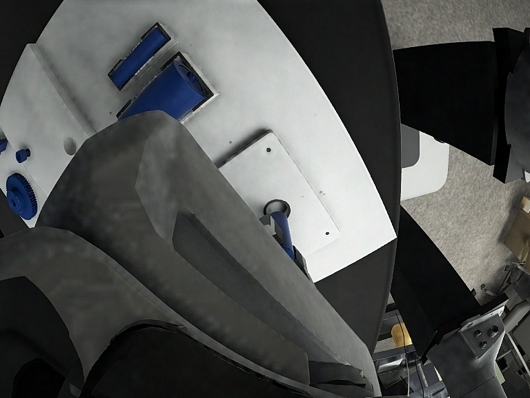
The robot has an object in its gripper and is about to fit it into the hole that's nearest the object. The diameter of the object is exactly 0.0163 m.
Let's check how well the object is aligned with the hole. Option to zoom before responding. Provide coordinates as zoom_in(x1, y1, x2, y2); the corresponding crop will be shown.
zoom_in(230, 160, 330, 260)
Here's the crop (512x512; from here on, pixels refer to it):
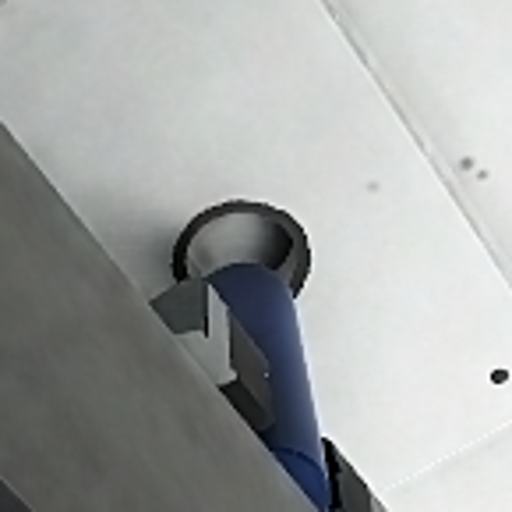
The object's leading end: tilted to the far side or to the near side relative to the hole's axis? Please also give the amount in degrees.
Far side, 5 degrees
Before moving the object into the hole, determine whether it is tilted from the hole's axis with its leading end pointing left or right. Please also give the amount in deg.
Left, 1 degree
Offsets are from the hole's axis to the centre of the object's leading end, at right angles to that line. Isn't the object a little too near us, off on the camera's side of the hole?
No
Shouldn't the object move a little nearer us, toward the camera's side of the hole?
Yes
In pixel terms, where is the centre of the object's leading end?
[242, 308]
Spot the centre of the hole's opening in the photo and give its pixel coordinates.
[241, 262]
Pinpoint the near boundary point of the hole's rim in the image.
[237, 212]
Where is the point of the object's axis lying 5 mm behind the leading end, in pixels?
[244, 323]
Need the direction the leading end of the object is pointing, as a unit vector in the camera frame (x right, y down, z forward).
[-0.01, -0.39, 0.92]
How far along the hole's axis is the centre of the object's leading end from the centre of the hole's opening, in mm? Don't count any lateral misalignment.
6 mm
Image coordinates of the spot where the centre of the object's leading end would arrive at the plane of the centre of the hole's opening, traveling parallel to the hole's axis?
[240, 287]
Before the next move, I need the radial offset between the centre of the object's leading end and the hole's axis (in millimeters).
5 mm
